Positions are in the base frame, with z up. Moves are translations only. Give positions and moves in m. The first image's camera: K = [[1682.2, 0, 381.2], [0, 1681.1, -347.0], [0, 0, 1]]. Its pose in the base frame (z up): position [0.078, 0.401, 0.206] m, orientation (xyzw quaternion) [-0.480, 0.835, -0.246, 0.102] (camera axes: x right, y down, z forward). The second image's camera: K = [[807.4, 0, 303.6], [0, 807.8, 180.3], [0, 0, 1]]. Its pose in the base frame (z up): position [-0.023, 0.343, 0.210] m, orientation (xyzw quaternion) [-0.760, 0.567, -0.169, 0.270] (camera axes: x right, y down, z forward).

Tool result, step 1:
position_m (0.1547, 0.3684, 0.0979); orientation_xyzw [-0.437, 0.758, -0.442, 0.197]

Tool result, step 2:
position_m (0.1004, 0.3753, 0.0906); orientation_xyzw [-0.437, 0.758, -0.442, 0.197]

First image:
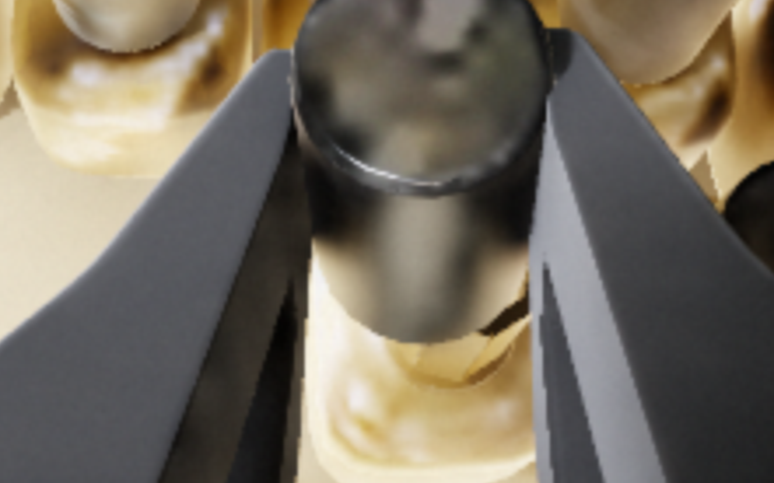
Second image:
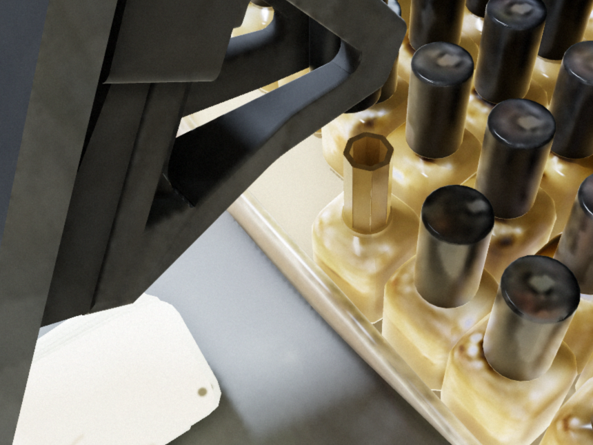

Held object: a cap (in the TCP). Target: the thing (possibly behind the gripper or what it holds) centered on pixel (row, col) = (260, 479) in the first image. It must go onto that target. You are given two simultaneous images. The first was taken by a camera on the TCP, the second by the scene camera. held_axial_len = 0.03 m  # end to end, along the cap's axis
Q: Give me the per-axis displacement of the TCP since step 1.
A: (-0.0543, 0.0069, -0.0073)

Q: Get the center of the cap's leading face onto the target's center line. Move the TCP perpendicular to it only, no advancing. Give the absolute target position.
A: (0.0986, 0.3693, 0.0906)

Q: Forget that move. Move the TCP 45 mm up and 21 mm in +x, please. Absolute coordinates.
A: (0.1214, 0.3753, 0.1356)

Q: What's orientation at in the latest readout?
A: [-0.437, 0.758, -0.442, 0.197]
